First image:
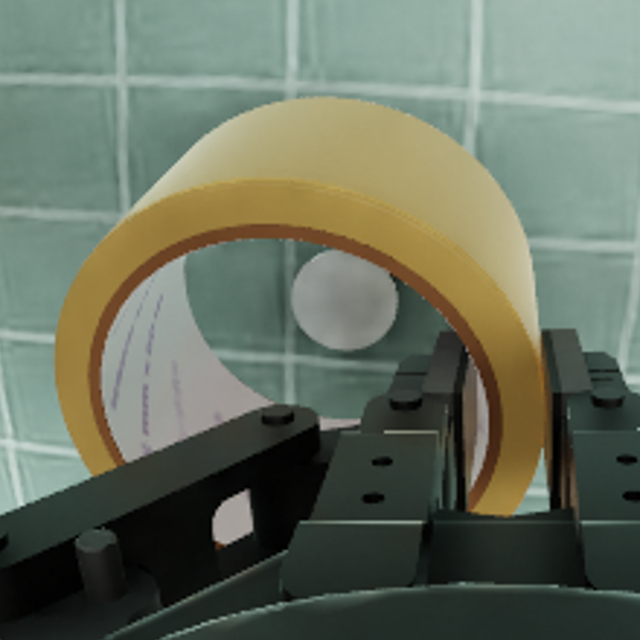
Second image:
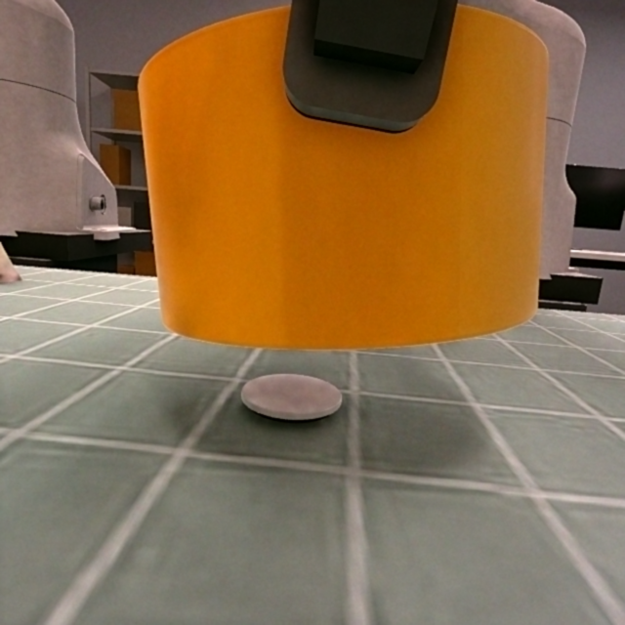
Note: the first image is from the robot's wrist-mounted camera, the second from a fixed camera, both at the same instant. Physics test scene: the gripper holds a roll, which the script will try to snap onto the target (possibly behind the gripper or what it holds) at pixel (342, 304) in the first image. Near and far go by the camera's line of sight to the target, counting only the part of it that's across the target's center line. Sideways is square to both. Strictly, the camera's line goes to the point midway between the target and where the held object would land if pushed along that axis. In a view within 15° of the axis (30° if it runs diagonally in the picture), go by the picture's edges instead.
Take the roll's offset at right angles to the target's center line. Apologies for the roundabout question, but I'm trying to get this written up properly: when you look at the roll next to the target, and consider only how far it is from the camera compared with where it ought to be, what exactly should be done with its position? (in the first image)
Move it farther from the camera

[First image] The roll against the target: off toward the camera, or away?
toward the camera

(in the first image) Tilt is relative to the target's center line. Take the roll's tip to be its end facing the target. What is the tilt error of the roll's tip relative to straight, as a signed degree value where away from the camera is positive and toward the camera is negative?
-7°

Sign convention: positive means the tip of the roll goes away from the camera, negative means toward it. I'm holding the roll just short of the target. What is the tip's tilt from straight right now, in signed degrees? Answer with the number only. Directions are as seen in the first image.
-7

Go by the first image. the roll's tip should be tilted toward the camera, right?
no
